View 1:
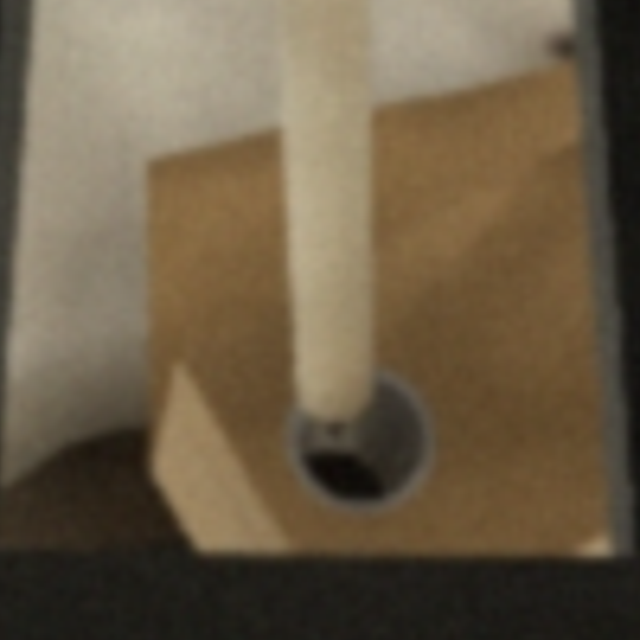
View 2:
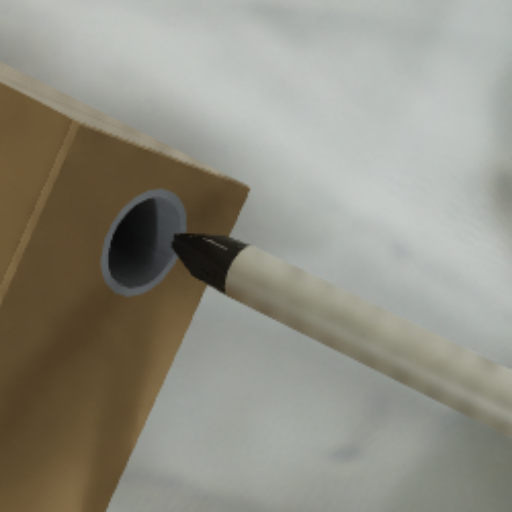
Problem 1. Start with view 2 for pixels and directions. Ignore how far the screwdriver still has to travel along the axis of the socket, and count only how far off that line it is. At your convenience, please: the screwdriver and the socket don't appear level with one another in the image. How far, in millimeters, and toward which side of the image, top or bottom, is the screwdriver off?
Toward the top, 1.6 mm

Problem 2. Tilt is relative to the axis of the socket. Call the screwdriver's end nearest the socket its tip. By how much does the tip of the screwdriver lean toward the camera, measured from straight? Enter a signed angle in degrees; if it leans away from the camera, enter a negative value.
11°

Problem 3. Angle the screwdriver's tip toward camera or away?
away

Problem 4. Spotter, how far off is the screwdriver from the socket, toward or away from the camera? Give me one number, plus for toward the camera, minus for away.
-1.0 mm

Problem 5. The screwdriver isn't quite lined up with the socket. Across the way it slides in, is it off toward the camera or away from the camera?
away
